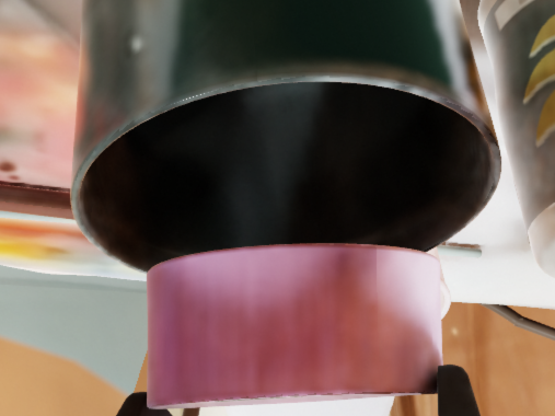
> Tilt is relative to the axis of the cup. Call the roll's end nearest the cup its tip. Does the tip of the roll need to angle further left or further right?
Further left

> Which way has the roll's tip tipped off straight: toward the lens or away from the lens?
Toward the lens, by 14°.

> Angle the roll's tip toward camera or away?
away

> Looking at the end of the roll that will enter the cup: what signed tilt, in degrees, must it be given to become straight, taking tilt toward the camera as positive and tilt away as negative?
-14°

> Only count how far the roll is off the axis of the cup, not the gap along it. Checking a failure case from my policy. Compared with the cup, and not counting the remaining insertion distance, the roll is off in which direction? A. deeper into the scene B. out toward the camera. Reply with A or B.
B

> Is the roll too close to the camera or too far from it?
Too close
